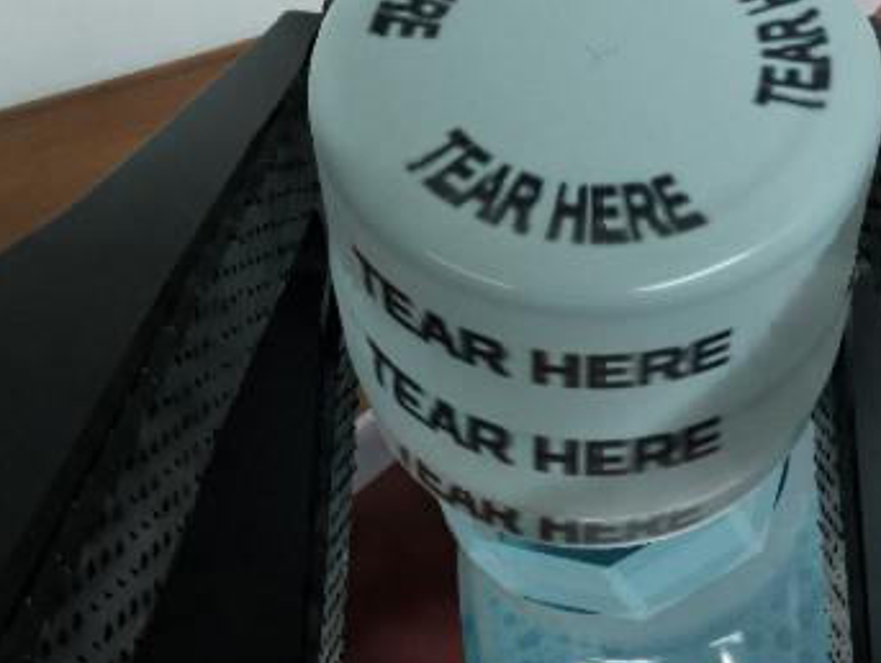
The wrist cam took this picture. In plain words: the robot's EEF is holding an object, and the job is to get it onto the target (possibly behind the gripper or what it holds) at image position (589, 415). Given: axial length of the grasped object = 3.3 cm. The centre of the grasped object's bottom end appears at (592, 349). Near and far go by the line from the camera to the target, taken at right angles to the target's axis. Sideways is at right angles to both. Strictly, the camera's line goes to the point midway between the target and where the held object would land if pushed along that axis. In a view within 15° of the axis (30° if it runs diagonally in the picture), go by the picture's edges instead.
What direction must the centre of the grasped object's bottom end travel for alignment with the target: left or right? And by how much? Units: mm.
2.5 mm left

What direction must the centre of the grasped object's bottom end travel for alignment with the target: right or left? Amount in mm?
2.5 mm left

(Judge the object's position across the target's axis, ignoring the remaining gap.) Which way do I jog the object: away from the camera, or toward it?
toward

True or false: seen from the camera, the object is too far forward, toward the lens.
False

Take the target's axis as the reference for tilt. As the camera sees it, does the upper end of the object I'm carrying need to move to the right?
No
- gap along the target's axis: 4.0 mm
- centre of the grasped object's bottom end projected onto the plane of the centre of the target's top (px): (604, 370)
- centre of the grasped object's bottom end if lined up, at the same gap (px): (577, 395)
